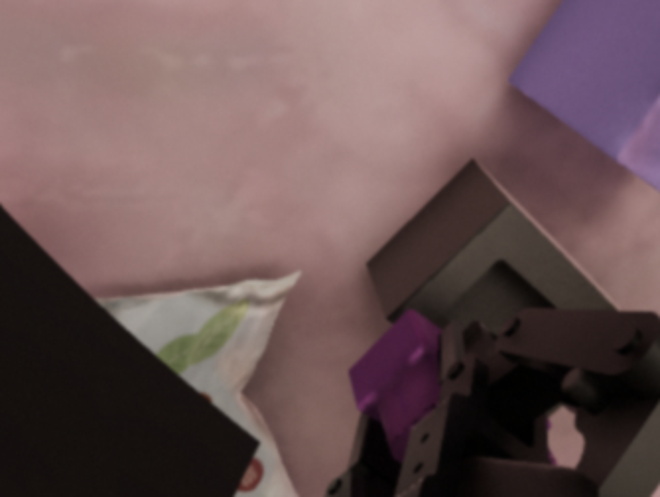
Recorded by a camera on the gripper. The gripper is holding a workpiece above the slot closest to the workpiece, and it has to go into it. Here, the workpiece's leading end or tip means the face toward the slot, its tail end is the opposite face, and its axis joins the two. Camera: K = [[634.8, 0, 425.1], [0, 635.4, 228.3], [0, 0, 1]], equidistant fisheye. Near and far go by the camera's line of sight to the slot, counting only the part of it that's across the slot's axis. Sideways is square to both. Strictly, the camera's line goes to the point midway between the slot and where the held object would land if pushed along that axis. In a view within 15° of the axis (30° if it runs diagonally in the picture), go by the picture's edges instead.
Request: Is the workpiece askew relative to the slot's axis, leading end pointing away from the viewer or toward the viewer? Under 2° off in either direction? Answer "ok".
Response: away
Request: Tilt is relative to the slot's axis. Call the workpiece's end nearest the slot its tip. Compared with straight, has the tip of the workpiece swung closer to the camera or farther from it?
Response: farther
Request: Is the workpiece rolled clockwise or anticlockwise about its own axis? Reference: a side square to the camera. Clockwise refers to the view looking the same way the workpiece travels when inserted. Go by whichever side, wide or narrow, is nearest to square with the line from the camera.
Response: anticlockwise
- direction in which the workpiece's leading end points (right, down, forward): [-0.24, -0.41, 0.88]
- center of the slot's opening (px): [522, 337]
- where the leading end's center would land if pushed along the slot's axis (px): [441, 372]
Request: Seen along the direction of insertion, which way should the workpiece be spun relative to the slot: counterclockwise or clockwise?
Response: It should be spun clockwise.
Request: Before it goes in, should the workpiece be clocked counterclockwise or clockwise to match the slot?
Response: clockwise
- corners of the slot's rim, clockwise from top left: [429, 323], [500, 257], [600, 347], [539, 401]
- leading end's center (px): [446, 384]
